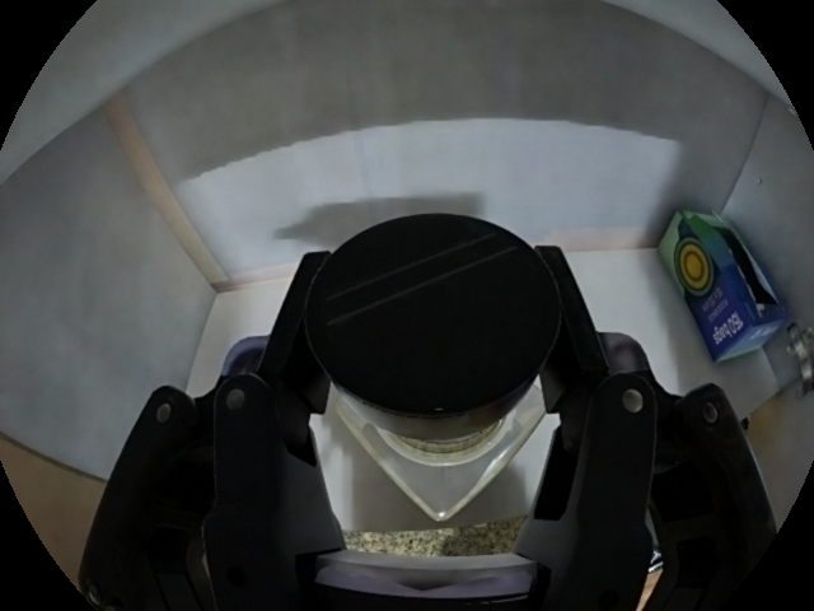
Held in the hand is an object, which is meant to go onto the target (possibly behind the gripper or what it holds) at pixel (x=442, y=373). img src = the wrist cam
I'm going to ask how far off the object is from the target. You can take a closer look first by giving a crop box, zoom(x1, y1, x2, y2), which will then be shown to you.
zoom(260, 170, 610, 520)
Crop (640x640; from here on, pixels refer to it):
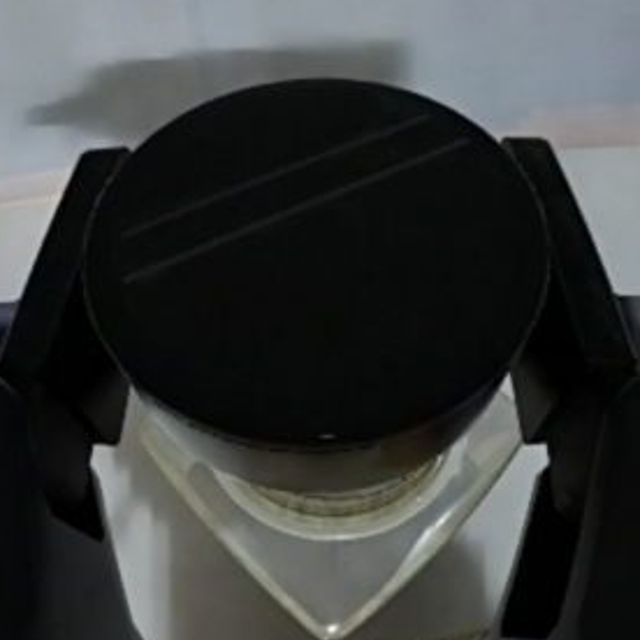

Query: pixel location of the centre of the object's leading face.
[318, 302]

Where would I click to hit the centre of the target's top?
[334, 370]

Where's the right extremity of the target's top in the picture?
[469, 364]

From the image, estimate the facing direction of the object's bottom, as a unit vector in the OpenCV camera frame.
[0.10, 0.64, 0.76]

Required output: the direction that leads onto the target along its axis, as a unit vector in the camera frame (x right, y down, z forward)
[0.10, 0.60, 0.79]

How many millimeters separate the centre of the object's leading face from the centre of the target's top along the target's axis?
24 mm

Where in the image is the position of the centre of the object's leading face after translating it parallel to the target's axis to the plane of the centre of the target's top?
[321, 370]

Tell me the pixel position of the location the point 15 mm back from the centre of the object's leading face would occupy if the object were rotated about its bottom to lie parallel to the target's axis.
[314, 235]

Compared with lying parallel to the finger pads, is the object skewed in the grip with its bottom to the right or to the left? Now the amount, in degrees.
right, 0.2°

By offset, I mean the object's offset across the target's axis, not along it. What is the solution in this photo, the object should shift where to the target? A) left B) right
B

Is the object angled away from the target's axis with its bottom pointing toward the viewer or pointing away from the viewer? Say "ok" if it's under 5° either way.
ok

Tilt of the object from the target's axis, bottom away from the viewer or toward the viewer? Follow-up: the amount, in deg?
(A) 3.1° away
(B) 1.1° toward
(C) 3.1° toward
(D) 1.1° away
C

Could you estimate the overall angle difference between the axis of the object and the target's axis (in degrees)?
3.1°
